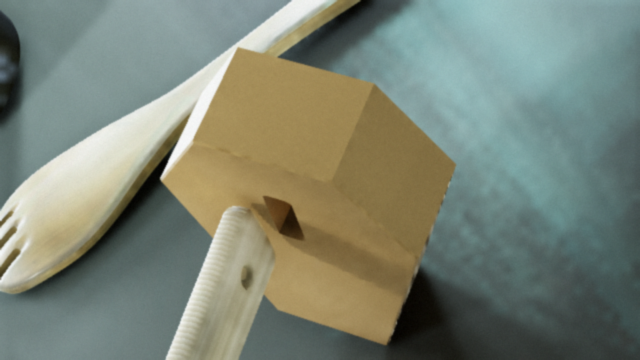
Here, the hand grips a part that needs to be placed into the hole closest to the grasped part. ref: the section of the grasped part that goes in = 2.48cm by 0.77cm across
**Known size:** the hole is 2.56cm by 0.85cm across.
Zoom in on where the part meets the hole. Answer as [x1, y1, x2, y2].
[150, 80, 430, 360]
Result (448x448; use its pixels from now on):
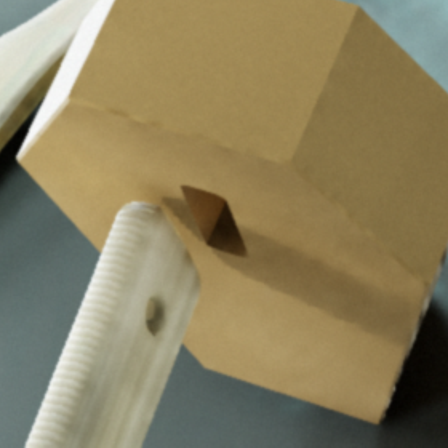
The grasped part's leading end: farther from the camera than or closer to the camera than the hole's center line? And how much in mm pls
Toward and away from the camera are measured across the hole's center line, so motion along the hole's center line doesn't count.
6 mm farther
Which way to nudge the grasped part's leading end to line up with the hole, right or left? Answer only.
Right
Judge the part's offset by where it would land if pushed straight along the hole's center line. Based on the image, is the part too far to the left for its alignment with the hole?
Yes
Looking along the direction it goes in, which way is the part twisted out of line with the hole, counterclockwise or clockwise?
It's twisted 13° counterclockwise out of line.
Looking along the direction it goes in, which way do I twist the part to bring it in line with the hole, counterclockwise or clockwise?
Twist it 13° clockwise.
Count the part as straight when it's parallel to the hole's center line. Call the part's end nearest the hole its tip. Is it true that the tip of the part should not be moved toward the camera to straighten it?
No
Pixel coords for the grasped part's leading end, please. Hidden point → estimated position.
(167, 236)
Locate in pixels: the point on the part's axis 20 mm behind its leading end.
(127, 330)
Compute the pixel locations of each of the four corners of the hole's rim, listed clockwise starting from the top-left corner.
(178, 182), (224, 196), (251, 260), (207, 246)
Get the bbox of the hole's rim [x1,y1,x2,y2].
[178, 182, 251, 260]
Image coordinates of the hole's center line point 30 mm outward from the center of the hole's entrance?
(146, 377)
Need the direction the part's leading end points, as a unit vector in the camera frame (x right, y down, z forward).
[0.31, -0.77, 0.56]
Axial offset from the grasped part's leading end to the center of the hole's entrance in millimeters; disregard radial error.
4 mm
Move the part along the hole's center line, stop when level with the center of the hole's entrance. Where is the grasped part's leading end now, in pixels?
(175, 218)
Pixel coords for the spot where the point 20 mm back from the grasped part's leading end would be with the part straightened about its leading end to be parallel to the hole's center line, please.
(121, 338)
